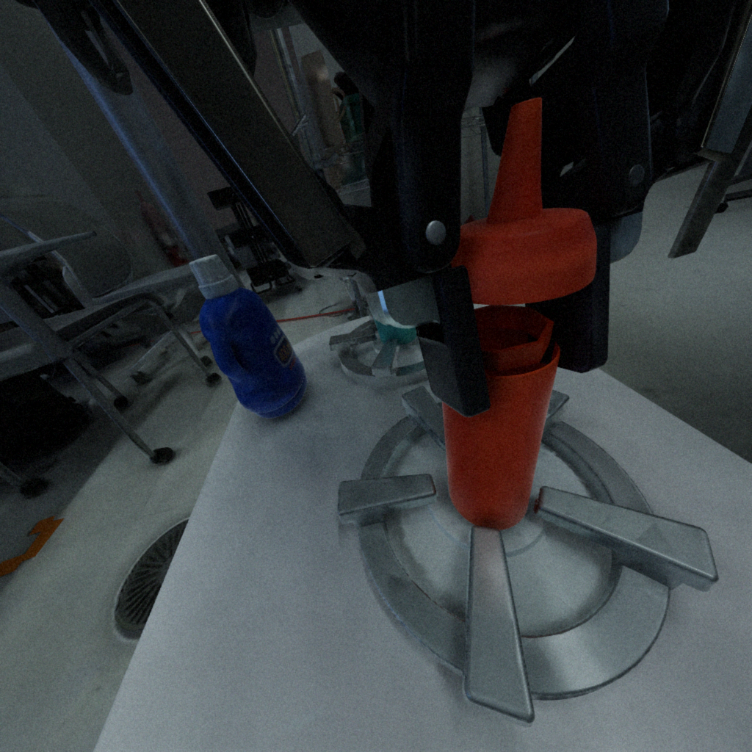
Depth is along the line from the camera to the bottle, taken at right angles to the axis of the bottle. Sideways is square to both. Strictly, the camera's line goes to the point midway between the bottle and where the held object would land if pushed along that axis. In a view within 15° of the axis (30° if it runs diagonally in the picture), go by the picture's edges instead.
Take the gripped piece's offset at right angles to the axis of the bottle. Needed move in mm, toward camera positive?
-1.9 mm
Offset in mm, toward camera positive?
1.9 mm
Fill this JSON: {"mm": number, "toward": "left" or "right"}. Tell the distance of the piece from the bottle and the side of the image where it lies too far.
{"mm": 1.9, "toward": "right"}
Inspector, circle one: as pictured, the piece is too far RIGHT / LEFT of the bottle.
Right
